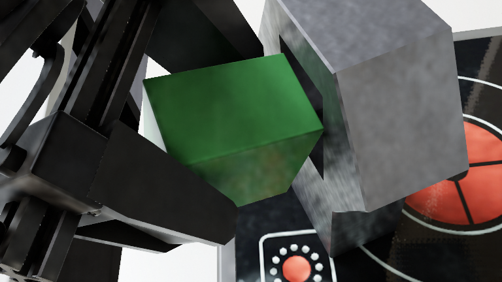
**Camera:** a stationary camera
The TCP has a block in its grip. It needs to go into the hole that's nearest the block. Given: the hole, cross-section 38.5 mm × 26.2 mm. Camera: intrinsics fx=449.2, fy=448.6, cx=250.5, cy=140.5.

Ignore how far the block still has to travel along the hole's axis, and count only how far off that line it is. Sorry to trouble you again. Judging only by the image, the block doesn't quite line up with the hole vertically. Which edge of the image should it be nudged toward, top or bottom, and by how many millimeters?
Top, 3 mm
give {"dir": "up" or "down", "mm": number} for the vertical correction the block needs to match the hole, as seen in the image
{"dir": "up", "mm": 3}
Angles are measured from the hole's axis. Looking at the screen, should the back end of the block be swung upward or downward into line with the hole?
downward
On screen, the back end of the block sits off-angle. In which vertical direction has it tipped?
Up
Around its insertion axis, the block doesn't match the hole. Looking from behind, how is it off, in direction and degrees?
Clockwise by 12°
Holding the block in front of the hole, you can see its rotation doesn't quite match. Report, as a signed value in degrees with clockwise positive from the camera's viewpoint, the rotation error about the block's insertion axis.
+12 degrees
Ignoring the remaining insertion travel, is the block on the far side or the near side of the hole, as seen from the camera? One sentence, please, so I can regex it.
It is on the far side.
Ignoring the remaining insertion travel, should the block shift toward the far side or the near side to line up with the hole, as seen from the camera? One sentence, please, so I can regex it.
It should shift toward the near side.
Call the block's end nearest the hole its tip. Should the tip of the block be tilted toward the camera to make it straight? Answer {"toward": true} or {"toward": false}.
{"toward": true}
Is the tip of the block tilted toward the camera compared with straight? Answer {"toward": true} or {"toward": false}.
{"toward": false}
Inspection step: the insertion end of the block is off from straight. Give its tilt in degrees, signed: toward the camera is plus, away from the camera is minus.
-13°
